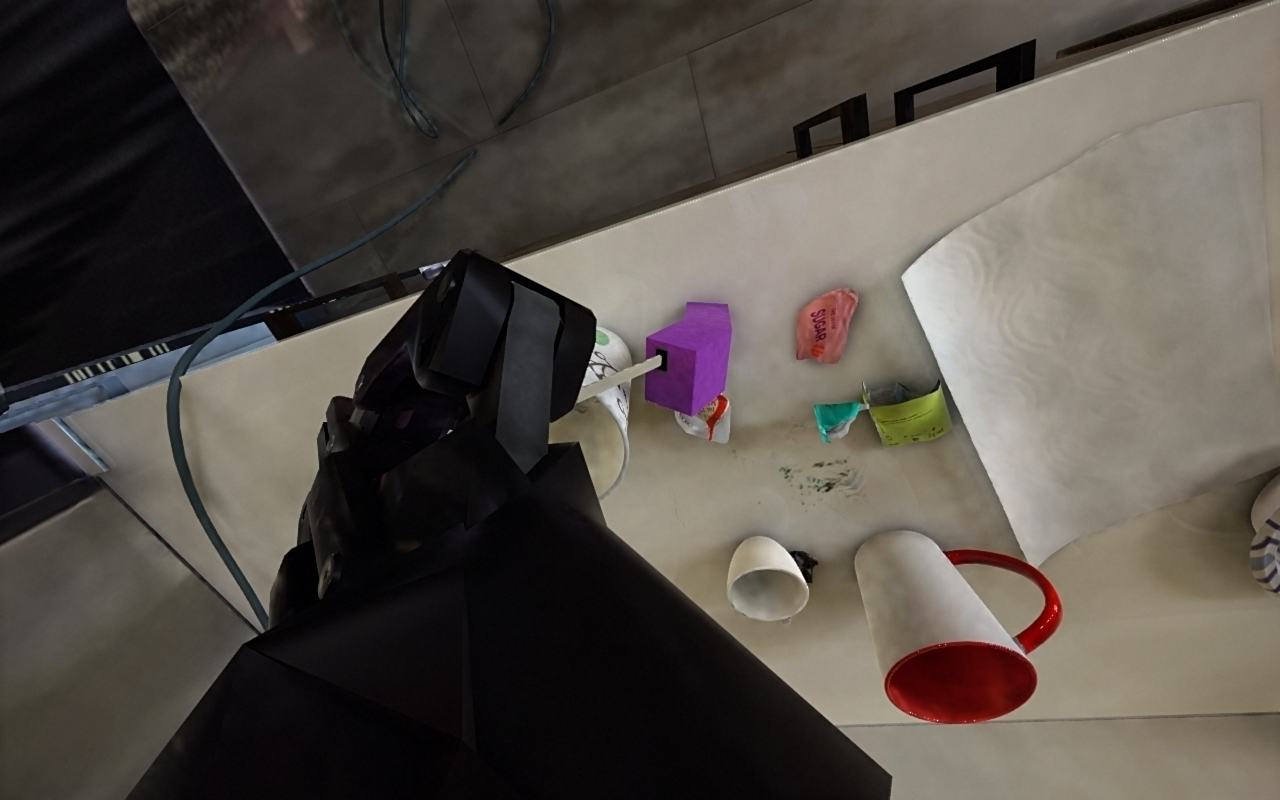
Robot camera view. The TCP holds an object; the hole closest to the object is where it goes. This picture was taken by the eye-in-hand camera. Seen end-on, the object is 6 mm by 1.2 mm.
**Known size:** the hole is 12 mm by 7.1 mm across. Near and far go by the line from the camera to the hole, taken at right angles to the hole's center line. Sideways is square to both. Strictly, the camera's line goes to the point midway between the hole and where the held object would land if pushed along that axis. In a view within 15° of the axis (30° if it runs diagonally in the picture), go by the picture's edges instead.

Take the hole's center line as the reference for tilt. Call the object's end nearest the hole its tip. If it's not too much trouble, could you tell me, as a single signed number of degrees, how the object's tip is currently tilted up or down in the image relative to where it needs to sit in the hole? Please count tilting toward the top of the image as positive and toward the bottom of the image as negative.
-4°
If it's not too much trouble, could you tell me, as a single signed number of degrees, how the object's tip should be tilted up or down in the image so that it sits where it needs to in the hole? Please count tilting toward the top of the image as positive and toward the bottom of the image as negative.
+4°
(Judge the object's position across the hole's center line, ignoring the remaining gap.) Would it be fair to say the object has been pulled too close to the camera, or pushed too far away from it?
pulled
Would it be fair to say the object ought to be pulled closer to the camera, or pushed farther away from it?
pushed
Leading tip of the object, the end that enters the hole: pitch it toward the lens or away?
Toward the lens
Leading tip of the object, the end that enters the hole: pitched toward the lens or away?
Away
